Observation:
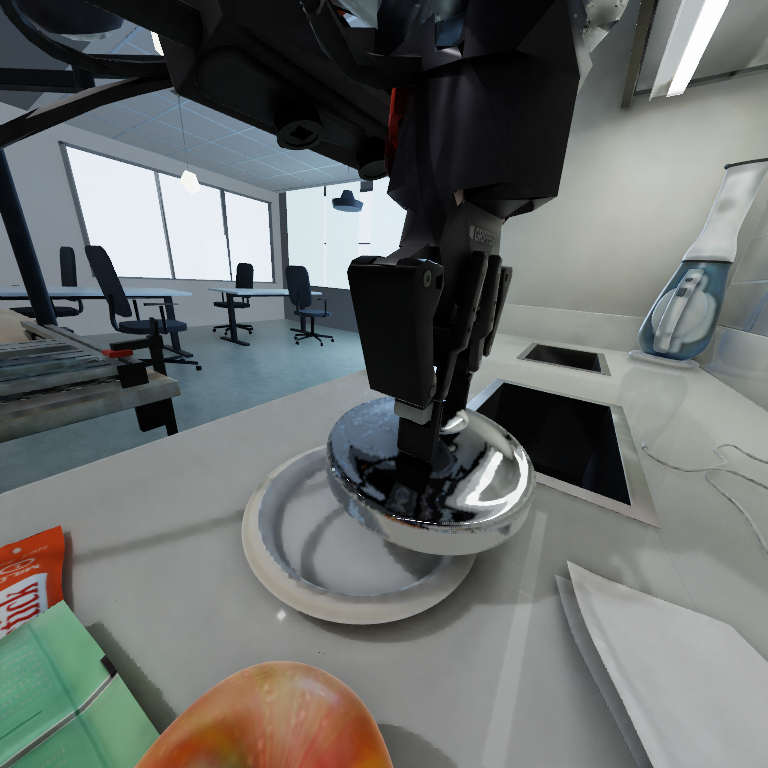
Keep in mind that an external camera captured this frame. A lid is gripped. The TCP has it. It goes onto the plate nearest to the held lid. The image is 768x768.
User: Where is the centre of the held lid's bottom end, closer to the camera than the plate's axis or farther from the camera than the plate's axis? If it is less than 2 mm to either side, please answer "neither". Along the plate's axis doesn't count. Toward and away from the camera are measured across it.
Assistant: farther
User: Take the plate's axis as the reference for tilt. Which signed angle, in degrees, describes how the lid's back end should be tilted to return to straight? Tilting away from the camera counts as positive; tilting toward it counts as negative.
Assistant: +5°
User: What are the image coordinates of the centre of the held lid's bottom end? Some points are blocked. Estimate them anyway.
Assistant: (424, 463)
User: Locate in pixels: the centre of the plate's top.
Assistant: (366, 495)
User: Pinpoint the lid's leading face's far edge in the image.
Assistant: (423, 413)
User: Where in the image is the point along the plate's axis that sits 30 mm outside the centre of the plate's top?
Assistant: (368, 458)
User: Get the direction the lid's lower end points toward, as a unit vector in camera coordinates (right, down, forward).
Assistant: [-0.09, 0.90, 0.42]
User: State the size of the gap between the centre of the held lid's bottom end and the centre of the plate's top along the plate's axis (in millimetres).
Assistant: 26.2
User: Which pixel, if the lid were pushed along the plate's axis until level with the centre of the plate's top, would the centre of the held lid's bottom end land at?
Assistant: (420, 494)
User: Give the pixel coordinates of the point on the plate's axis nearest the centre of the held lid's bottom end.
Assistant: (368, 463)
